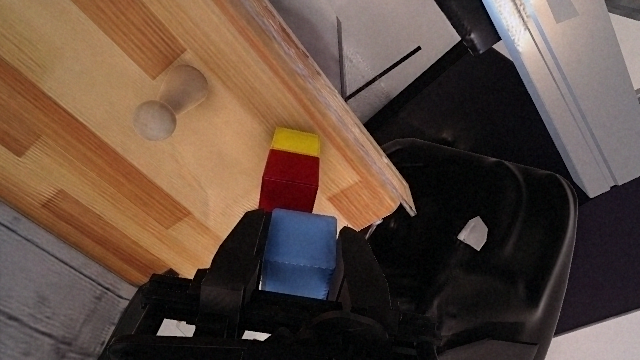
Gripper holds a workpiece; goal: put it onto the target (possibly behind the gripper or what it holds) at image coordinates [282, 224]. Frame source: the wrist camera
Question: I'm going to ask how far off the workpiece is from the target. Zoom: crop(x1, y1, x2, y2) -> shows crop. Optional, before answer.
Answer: crop(160, 40, 430, 310)
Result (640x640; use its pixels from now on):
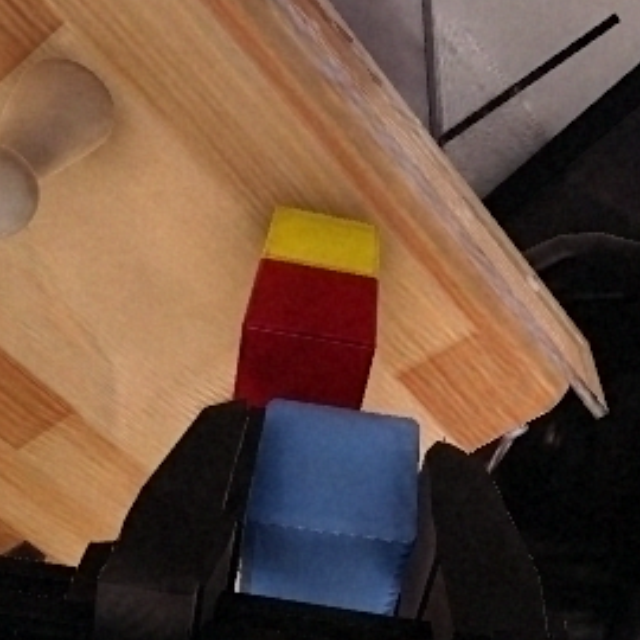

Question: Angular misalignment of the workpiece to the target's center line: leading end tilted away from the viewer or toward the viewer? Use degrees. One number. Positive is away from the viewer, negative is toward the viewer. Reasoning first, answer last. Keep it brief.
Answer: If it were straight, the workpiece would be seen about 43° from end-on
It's seen about 50° from end-on
Its tail end leans 50 - 43 = 7° away from the viewer, so its leading end points toward the viewer
Answer: -7

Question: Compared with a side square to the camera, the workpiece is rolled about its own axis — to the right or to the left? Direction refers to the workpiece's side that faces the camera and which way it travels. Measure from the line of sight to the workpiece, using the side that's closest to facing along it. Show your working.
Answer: Across its leading end, its midline runs from (264, 444) to (407, 464)
Square to the camera, that would run from (264, 446) to (407, 462)
So it's rolled about 2° to the right
Answer: Right

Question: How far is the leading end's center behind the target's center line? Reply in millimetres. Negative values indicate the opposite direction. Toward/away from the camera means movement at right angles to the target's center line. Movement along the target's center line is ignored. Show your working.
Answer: Leading end at (336, 454), target at (291, 437)
Gap along the axis ≈ 22.0 mm
Pushed straight on, it lands at (342, 388)
Its miss has a component of 54.7 px toward the viewer
Scale that way ≈ 3.32 px/mm
Offset = 54.7 / 3.32 = 16.5 mm
Answer: -16.5
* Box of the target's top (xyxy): [216, 321, 377, 533]
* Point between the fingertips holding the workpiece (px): (336, 472)
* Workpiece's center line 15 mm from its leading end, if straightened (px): (331, 508)
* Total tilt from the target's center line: 8°
